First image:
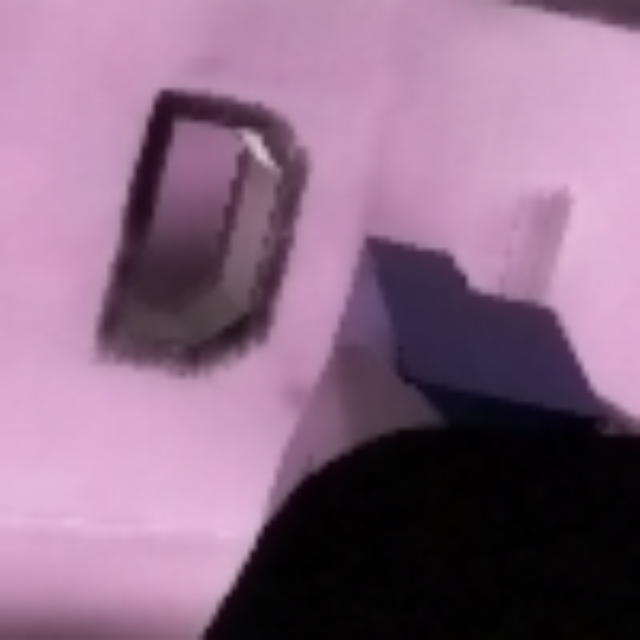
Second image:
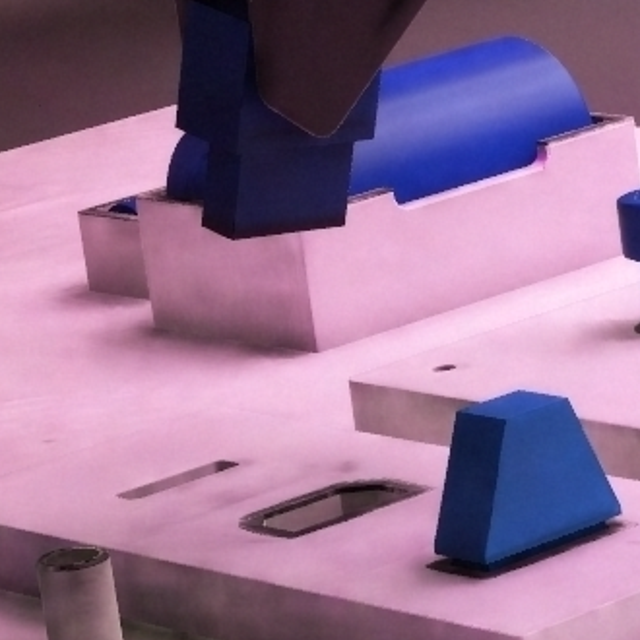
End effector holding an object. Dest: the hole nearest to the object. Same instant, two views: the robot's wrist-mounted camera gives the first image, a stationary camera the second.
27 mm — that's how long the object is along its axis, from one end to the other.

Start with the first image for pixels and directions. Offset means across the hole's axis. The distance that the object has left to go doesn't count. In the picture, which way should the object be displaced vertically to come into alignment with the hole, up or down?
Down

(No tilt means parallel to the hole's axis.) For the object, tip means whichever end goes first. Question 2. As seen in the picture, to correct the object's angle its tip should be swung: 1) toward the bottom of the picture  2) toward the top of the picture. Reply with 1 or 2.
1

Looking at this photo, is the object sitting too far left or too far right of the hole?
It's sitting too far right.

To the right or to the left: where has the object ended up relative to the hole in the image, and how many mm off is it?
To the right, 2.6 mm

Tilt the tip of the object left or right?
Left

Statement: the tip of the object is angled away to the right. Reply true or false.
true

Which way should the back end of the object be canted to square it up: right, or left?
It should be canted right.
